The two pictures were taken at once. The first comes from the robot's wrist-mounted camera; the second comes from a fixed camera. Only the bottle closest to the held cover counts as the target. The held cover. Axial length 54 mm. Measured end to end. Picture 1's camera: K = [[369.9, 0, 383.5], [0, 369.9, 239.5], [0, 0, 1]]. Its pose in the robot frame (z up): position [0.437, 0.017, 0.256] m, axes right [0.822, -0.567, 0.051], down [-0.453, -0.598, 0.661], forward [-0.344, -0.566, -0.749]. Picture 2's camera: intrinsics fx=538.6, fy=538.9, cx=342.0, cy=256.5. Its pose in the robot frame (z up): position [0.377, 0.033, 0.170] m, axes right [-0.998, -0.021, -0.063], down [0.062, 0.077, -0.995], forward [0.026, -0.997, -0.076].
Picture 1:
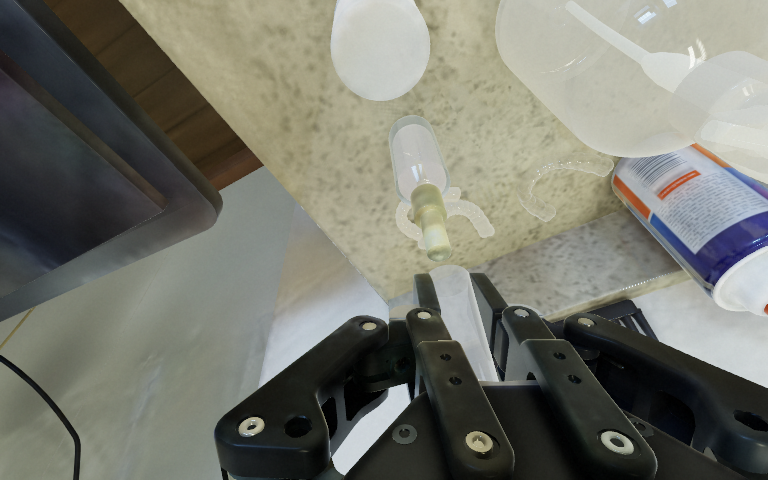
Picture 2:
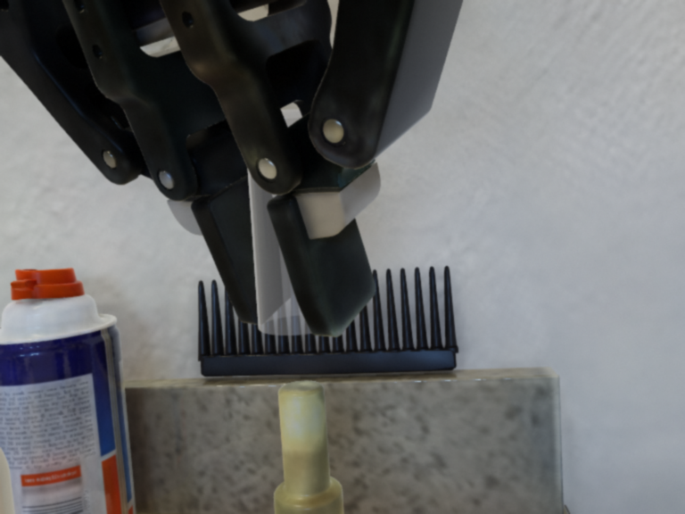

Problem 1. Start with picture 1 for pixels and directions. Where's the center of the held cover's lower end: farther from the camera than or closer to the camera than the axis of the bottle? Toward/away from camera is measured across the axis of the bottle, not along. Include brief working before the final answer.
Picture 1: leading end at (446, 281), bottle at (439, 254)
Picture 2: leading end at (299, 324), bottle at (300, 386)
Let g be the gap along the axis, d the offset away from picture 1's camera, and s the offset to the right in picture 1
s ≈ 0.4 mm
In picture 1 it looks 12.9 mm out along the axis: 0.71 g + 0.71 d = 12.9
In picture 2 it looks 15.8 mm out along the axis: 0.95 g + 0.27 d + 0.13 s = 15.8
Solving: g = 15.9 mm, d = 2.2 mm
Final answer: Farther

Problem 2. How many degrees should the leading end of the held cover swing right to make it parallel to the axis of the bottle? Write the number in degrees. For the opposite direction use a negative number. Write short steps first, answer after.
Leading end at (446, 281)
30 mm back along its center line: (458, 335)
If it were straight, that would be at (460, 337)
The difference has a component of 1.2 px left
At about 2.55 px/mm, that's 1.2 / 2.55 = 0.5 mm
Its rear end leans asin(0.5 / 30) = 1° that way, so its leading end points right
Final answer: -1

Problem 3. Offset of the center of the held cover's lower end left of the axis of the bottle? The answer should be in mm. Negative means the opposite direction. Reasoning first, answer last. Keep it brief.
Leading end at (446, 281), bottle at (439, 254)
Gap along the axis ≈ 15.9 mm
Pushed straight on, it lands at (441, 257)
Its miss has a component of 0.9 px right
Scale that way ≈ 2.07 px/mm
Offset = 0.9 / 2.07 = 0.4 mm
Final answer: -0.4
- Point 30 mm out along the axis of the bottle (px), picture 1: (451, 302)
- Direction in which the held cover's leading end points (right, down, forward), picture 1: [-0.02, -0.63, 0.78]
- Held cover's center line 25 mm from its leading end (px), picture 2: (291, 230)
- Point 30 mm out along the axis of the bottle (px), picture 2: (292, 272)
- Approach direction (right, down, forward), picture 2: [0.06, 1.00, 0.08]
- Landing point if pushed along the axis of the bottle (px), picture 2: (303, 383)
